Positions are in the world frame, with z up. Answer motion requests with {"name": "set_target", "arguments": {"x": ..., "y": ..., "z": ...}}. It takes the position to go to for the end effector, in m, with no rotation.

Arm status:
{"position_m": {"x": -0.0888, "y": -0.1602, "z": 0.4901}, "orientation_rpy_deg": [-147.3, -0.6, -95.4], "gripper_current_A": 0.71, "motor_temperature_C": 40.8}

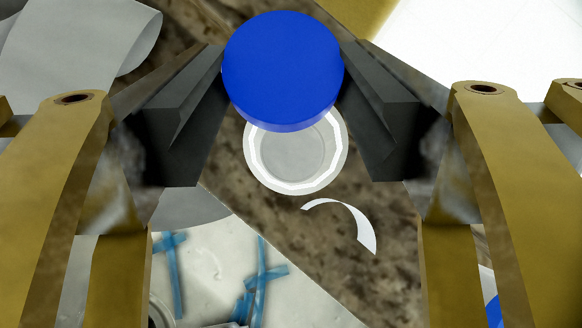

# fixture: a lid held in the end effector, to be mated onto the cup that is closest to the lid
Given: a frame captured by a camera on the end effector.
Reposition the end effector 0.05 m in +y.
{"name": "set_target", "arguments": {"x": -0.0888, "y": -0.1102, "z": 0.4901}}

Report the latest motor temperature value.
40.8 C
